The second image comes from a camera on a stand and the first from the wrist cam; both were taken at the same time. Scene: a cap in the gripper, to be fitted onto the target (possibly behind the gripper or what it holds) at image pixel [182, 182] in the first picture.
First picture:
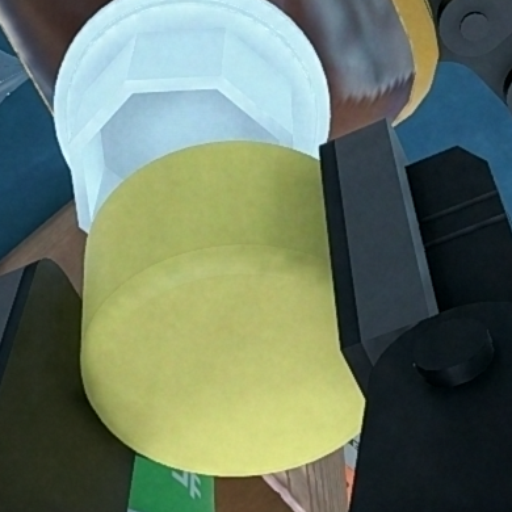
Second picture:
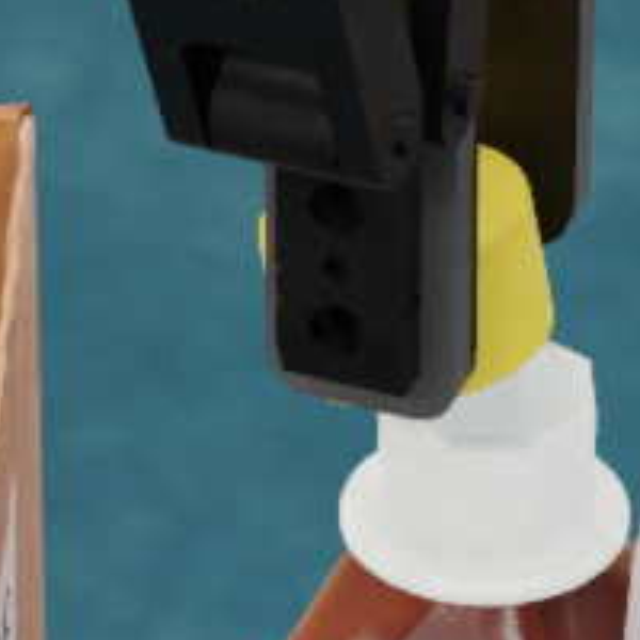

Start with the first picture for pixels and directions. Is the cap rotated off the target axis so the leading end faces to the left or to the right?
Left
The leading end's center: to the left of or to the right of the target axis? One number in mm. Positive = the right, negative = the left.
6
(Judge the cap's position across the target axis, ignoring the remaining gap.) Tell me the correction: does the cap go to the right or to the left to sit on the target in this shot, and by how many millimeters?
To the left, 6 millimeters
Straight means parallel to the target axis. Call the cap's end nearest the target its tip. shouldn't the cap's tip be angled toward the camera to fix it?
no
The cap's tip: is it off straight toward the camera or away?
Toward, by 9.5°.
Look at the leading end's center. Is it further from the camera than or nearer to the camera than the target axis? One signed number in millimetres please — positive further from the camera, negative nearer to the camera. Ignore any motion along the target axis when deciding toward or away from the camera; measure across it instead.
5
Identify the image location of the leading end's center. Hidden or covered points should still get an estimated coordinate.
(232, 261)
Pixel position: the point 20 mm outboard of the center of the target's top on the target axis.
(171, 279)
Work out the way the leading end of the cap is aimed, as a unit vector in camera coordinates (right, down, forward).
[-0.01, -0.67, 0.74]
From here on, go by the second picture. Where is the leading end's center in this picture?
(416, 335)
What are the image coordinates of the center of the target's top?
(486, 388)
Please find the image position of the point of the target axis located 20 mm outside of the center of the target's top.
(488, 240)
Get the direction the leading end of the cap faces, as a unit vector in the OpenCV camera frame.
[0.16, 0.84, 0.51]
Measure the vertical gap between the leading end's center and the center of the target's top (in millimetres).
7 mm
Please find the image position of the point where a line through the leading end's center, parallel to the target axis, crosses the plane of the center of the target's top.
(416, 386)
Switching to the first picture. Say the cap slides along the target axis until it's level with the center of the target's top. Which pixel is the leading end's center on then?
(233, 228)
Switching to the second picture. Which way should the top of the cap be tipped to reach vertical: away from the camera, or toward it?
toward
